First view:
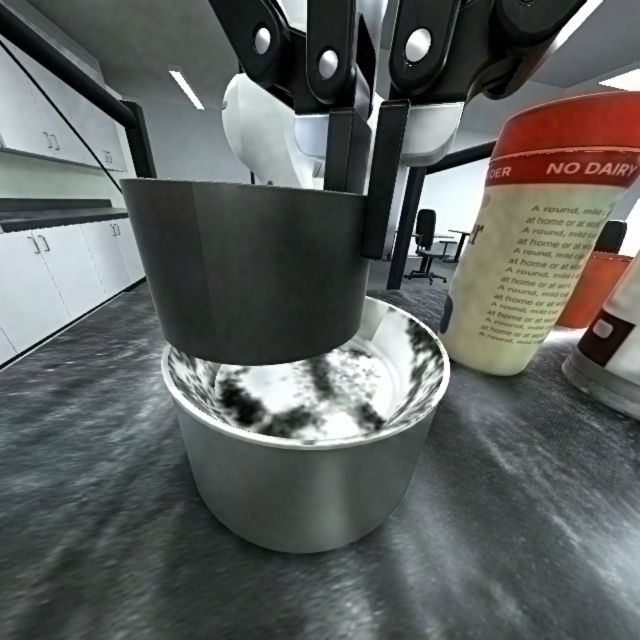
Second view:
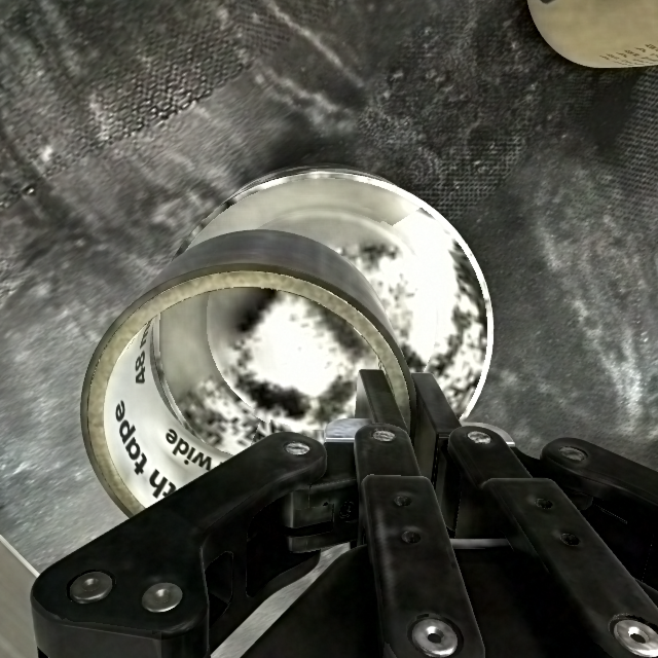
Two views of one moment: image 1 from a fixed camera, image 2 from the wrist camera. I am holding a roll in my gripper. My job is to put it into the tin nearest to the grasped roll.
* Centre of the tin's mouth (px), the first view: (310, 328)
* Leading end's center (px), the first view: (269, 308)
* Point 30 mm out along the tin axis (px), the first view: (313, 264)
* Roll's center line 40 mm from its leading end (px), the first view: (264, 216)
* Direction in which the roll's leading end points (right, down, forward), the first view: [-0.05, 0.89, 0.45]
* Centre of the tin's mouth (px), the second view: (324, 347)
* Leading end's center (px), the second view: (263, 359)
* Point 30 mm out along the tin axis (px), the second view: (329, 381)
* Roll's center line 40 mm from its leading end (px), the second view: (254, 413)
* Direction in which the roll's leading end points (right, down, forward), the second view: [-0.04, -0.32, 0.95]
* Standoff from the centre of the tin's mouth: 6.4 mm
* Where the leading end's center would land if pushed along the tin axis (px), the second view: (265, 352)
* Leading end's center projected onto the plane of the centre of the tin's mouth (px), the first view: (269, 320)

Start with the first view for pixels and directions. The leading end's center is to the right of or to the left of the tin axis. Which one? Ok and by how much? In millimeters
Left, 19.3 mm

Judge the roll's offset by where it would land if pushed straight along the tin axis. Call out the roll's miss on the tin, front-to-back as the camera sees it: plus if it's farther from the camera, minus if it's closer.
+8.1 mm

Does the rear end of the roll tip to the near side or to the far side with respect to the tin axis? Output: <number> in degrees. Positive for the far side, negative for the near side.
0

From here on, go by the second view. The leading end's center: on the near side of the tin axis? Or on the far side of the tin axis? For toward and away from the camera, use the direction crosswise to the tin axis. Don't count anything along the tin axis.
Far side

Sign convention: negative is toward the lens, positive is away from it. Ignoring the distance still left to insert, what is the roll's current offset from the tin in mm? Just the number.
2.5
